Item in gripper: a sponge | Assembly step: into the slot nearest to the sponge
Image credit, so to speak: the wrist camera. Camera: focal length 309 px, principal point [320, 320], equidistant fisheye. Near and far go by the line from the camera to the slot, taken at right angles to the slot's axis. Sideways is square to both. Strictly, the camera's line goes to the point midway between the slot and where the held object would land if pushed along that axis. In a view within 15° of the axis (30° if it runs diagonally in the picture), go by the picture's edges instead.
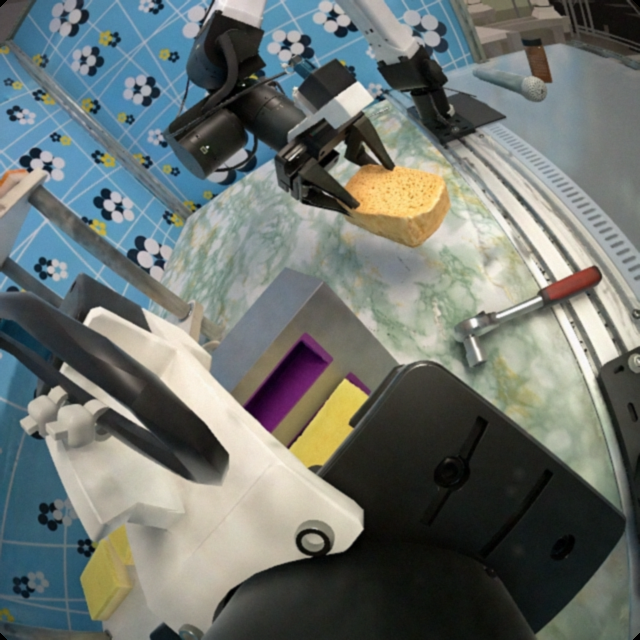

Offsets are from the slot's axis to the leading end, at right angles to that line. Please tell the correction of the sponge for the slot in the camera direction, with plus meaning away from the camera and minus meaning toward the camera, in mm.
+2.2 mm
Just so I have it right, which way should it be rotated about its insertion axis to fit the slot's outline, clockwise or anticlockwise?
Clockwise
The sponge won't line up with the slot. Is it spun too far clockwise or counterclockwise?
It's spun 3° too far counterclockwise.
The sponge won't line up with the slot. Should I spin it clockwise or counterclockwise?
Spin it 3° clockwise.
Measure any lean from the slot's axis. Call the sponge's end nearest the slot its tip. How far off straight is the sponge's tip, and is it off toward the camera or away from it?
4°, toward the camera
